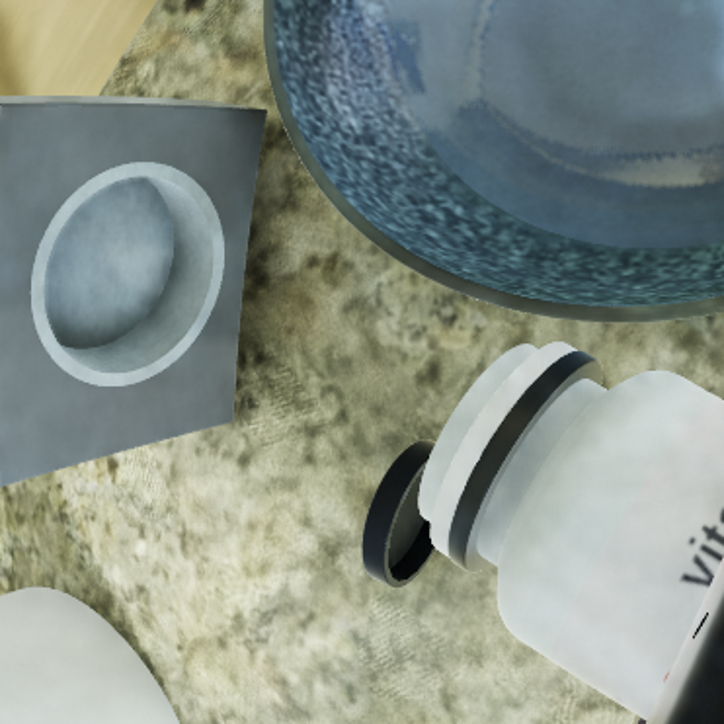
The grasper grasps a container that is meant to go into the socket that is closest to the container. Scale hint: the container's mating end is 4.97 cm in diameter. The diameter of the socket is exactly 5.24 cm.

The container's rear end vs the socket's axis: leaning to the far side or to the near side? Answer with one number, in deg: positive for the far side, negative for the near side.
15

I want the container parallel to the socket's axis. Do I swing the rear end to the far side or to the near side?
Near side

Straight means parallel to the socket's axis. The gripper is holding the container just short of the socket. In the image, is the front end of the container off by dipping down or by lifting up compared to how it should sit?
up

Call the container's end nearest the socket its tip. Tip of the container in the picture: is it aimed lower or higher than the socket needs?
higher

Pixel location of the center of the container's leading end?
(480, 433)

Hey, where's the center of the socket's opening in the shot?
(132, 276)

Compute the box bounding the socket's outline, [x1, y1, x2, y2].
[43, 176, 213, 373]

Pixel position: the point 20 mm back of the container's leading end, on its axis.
(580, 495)

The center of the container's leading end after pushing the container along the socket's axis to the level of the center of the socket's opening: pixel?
(136, 266)
